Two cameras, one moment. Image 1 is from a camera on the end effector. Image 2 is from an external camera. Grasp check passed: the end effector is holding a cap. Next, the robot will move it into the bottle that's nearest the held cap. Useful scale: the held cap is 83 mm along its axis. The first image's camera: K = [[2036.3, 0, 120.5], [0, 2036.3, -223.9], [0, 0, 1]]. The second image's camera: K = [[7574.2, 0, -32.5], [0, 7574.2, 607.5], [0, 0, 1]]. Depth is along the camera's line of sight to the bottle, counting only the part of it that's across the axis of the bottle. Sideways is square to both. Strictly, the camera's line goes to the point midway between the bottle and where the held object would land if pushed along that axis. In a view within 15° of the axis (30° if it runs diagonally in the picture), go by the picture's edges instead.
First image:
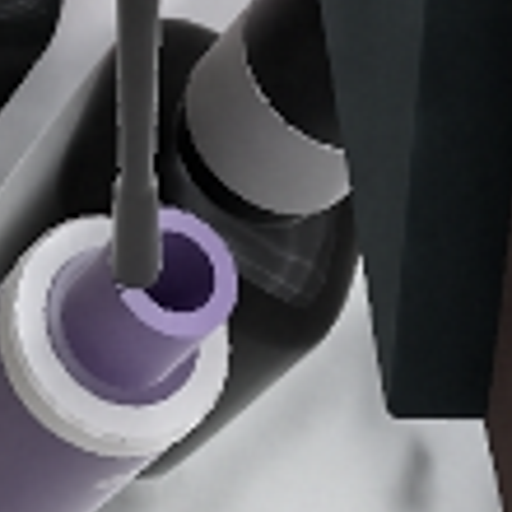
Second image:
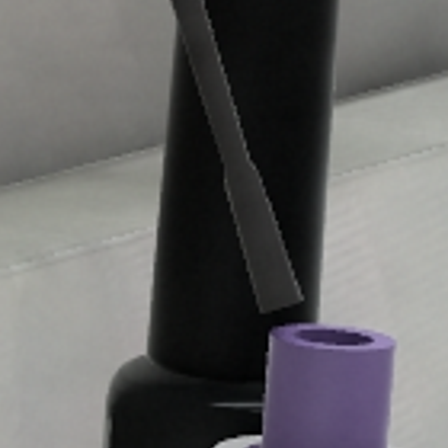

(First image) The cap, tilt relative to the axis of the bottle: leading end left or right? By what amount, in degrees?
Right, 20 deg
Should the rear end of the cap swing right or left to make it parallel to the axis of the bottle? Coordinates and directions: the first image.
Right
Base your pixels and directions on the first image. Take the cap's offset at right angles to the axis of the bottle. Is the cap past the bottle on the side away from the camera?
No
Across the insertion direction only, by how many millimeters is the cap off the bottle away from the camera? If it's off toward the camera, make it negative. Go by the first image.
-4.1 mm
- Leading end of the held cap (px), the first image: (136, 267)
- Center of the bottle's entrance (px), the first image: (174, 271)
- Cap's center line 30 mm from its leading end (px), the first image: (137, 42)
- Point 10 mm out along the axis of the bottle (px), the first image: (227, 217)
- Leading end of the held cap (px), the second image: (281, 307)
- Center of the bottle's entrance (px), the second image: (332, 337)
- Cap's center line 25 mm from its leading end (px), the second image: (197, 34)
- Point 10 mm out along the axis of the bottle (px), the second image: (342, 225)
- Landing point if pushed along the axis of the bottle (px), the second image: (279, 334)
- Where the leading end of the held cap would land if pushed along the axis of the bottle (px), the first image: (123, 280)
